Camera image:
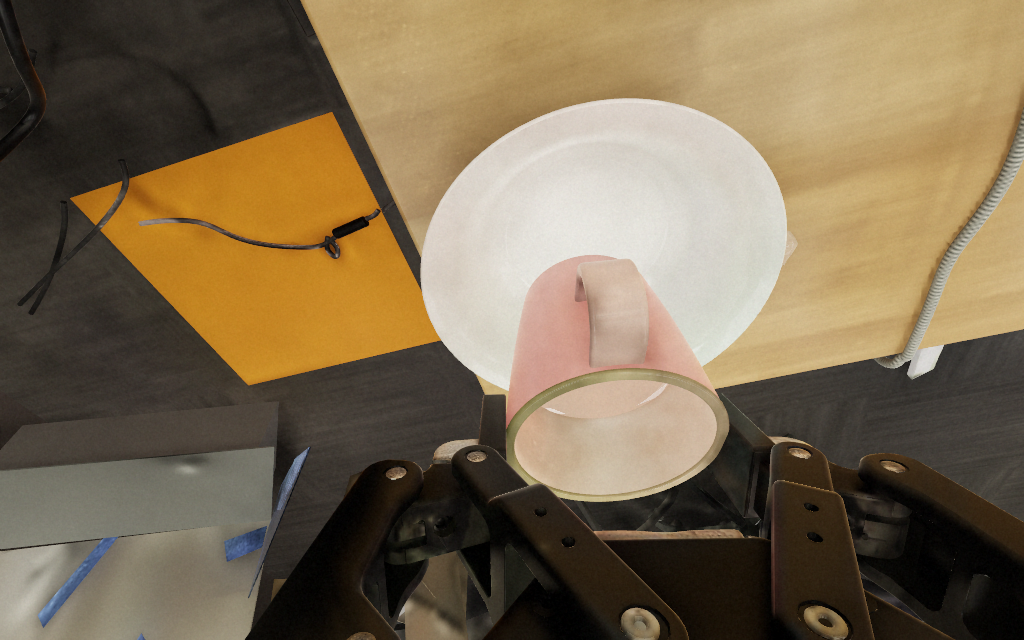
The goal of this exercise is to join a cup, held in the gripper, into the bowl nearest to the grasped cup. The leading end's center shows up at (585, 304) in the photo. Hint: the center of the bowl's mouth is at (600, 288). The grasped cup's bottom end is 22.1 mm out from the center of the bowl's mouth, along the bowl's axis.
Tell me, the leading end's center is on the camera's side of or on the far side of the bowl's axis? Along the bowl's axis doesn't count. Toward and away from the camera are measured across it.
camera's side

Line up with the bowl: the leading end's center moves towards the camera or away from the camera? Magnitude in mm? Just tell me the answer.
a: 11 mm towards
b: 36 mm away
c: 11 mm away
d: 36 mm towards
c

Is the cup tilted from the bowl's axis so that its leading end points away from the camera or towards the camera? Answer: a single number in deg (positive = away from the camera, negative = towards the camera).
-1

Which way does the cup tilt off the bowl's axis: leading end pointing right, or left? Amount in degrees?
right, 1°

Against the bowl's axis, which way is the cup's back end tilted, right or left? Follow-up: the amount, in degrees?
left, 1°

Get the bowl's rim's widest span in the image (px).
361 px

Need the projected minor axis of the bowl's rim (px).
284 px

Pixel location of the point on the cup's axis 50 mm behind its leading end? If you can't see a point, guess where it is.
(605, 403)

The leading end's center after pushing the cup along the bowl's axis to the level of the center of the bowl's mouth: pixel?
(578, 272)

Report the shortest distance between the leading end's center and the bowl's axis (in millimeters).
14 mm
